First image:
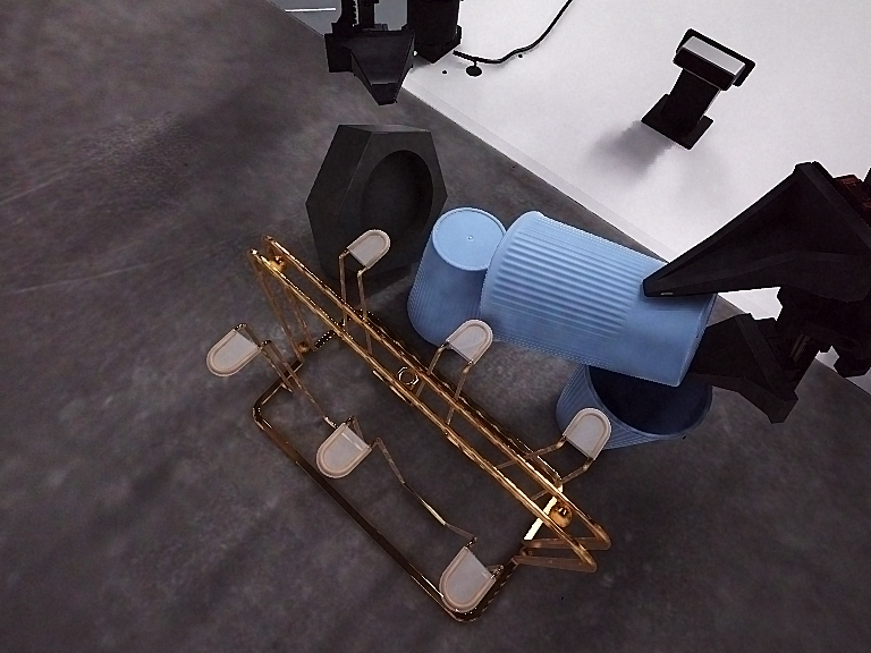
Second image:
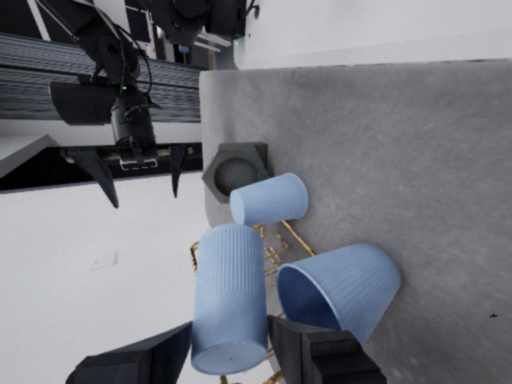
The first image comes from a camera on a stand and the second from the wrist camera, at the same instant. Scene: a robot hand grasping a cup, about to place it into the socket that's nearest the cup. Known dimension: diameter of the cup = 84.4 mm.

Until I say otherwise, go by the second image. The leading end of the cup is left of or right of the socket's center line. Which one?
left

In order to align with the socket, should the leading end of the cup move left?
no

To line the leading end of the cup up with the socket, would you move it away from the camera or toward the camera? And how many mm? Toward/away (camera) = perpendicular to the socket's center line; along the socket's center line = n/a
34.5 mm toward

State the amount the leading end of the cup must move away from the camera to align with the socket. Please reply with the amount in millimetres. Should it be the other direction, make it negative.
-34.5

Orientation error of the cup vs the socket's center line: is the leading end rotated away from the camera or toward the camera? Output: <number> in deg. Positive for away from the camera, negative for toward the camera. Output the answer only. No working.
3

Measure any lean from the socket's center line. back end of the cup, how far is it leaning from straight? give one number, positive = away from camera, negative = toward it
-3°
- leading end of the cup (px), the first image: (516, 278)
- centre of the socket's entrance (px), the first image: (399, 204)
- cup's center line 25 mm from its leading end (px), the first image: (552, 289)
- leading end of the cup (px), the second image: (231, 249)
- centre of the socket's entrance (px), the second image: (236, 179)
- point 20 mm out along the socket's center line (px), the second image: (236, 183)
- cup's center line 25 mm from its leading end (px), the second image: (231, 265)
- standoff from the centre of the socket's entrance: 136.1 mm
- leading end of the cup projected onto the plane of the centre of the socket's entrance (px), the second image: (232, 194)
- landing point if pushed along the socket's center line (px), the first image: (368, 223)

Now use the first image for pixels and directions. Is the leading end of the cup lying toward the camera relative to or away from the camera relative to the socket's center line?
toward

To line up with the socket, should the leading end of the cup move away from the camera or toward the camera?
away
